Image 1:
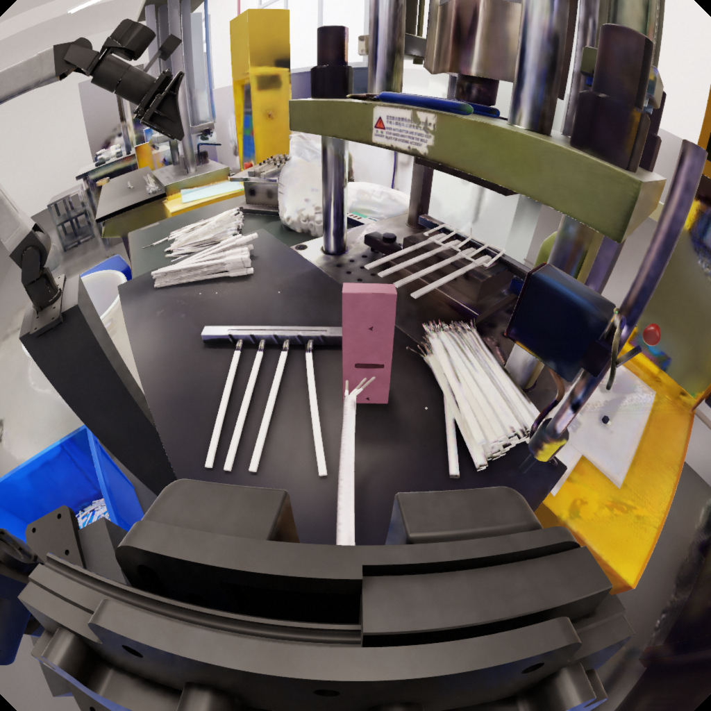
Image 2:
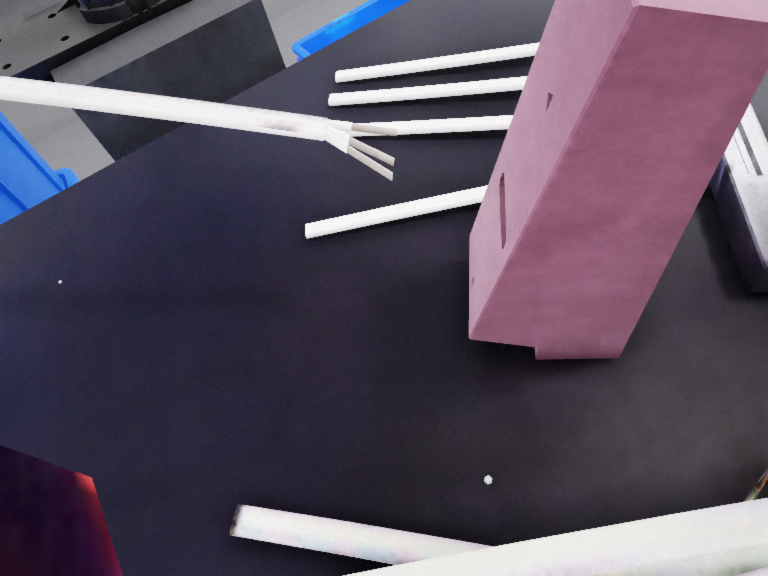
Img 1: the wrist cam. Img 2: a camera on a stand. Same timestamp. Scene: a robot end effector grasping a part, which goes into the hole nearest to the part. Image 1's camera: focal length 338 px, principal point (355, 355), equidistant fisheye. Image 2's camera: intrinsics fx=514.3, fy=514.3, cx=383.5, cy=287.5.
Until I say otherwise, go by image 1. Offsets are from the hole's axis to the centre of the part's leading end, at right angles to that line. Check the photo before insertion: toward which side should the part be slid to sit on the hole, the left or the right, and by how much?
The right, 7.5 mm
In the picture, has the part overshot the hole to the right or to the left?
It has overshot to the left.
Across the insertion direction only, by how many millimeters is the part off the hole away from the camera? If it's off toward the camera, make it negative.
-8.1 mm
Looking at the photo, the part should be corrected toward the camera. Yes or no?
No
